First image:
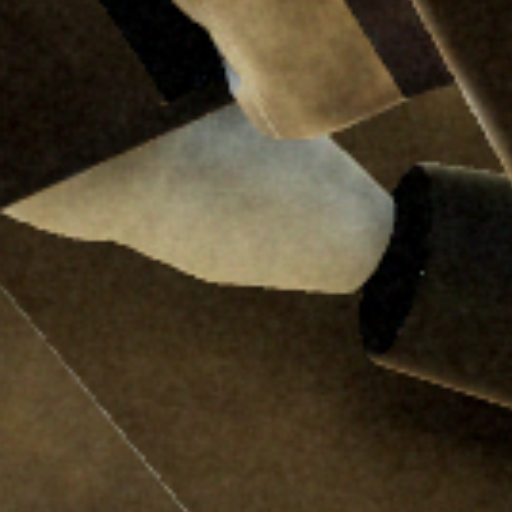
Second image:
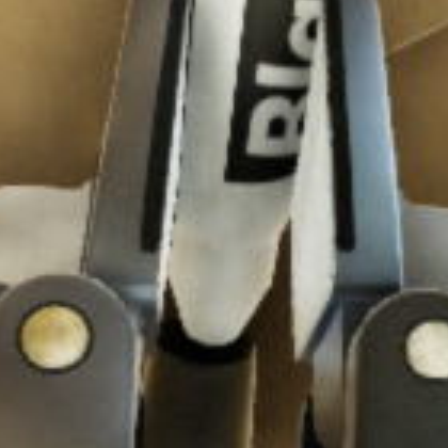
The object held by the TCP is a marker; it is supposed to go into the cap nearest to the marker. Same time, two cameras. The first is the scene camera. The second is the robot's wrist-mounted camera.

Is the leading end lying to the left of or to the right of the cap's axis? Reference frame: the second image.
Right
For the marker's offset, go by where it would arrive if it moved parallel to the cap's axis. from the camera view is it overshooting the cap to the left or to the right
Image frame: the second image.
to the right
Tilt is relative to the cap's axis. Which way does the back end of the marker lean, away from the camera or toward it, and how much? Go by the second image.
Toward the camera, 13.5 degrees.
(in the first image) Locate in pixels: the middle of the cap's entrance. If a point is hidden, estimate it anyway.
[398, 262]
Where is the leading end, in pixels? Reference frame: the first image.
[363, 243]
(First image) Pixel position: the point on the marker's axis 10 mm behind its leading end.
[247, 190]
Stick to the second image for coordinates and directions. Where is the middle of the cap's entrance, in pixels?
[204, 341]
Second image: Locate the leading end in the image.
[212, 326]
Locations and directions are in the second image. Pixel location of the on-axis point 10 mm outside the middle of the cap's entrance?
[212, 279]
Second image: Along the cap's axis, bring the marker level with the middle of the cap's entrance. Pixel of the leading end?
[210, 343]
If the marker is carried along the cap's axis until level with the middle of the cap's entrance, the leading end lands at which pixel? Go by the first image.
[399, 251]
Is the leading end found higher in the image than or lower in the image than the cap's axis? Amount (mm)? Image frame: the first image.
0.8 mm higher
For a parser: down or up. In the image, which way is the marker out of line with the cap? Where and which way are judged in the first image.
up
